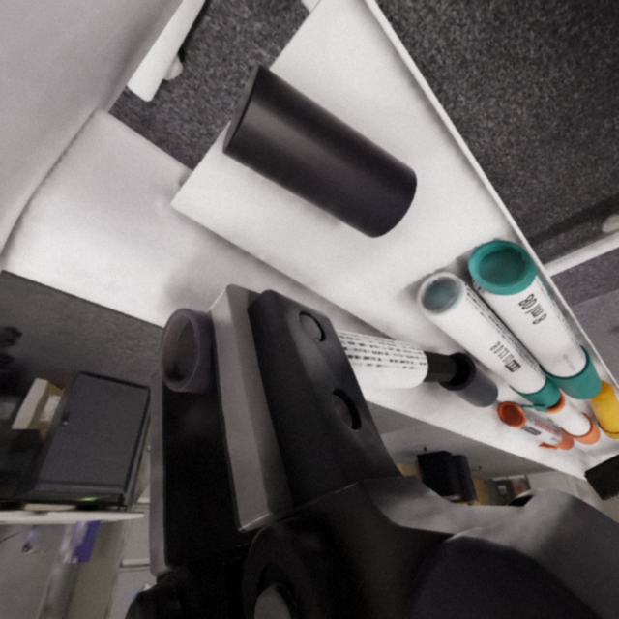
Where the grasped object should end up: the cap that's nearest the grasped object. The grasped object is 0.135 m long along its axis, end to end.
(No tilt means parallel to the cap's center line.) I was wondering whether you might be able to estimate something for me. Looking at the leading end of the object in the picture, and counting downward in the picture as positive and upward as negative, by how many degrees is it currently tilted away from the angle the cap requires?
-15°
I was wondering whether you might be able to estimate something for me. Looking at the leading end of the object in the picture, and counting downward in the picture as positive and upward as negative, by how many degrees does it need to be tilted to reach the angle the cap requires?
+15°
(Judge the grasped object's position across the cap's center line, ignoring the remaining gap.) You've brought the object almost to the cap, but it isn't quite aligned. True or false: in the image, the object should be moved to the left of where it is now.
False
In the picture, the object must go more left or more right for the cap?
More right
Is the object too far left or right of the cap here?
left
